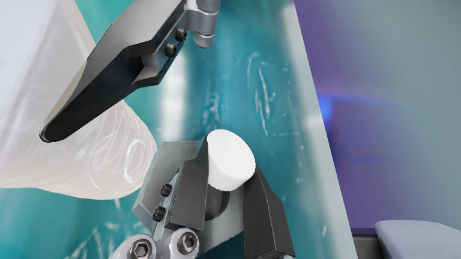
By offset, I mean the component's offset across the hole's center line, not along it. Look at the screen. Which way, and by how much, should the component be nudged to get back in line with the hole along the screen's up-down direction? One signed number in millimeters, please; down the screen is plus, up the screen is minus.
+5.6 mm
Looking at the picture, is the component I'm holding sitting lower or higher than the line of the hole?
higher
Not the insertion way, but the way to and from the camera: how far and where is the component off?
13.0 mm too far from the camera
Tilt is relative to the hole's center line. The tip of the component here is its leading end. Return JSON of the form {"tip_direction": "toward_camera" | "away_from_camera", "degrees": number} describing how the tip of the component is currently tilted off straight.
{"tip_direction": "toward_camera", "degrees": 5}
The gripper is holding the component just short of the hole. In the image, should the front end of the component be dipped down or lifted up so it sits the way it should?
up
